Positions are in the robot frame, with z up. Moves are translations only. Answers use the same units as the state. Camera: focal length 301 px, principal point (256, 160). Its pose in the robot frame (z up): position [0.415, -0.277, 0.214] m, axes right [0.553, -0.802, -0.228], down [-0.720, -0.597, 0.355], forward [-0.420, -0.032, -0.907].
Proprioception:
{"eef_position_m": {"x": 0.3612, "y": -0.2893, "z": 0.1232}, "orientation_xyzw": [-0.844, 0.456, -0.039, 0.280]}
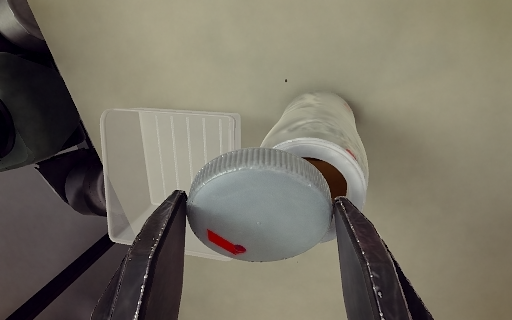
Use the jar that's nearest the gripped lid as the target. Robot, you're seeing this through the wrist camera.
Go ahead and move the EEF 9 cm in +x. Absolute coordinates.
{"x": 0.4512, "y": -0.2893, "z": 0.1232}
